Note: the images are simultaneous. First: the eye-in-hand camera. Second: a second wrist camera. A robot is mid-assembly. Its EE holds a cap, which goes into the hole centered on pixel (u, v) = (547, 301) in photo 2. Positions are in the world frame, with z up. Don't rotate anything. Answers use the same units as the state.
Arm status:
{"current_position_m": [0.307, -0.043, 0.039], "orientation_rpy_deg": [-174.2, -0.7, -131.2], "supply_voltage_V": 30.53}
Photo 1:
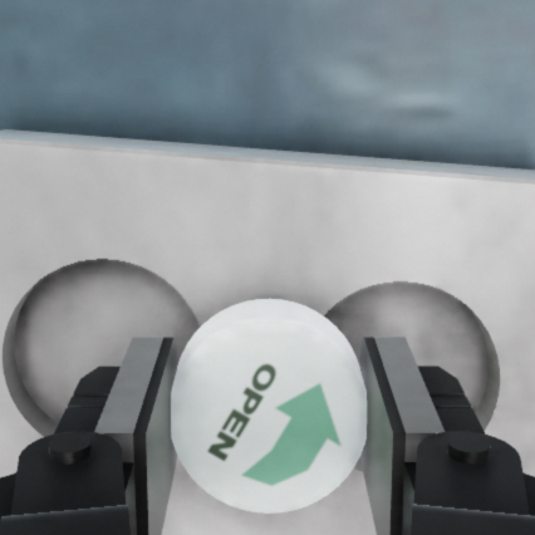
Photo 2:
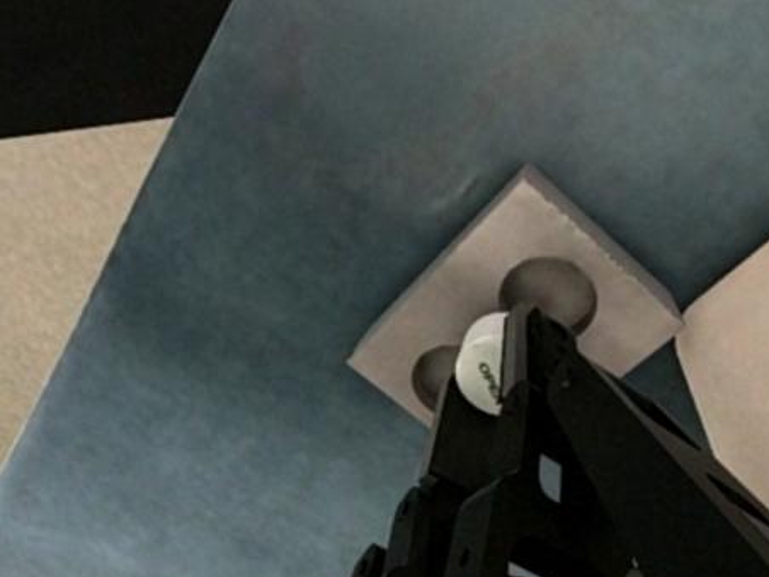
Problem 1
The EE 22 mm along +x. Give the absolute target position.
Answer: [0.329, -0.043, 0.039]
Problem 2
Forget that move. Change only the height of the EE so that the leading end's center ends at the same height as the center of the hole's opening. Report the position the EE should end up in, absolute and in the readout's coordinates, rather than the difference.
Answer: [0.307, -0.043, 0.034]
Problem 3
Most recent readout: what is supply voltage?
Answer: 30.53 V
